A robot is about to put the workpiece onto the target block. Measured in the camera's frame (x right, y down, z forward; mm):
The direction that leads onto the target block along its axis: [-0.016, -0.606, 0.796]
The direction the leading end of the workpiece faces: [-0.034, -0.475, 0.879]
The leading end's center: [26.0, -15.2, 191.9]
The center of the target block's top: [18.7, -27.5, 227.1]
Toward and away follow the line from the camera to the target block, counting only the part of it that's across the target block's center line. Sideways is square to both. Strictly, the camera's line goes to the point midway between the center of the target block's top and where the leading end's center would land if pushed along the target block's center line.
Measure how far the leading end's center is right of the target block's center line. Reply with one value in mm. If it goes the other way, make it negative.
9

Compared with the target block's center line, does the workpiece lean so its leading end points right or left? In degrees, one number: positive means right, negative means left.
-3

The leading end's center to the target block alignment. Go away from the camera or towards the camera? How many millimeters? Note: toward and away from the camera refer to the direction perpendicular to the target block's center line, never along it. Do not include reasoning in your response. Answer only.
away, 10 mm

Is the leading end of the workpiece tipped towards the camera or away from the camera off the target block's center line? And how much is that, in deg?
away, 8°
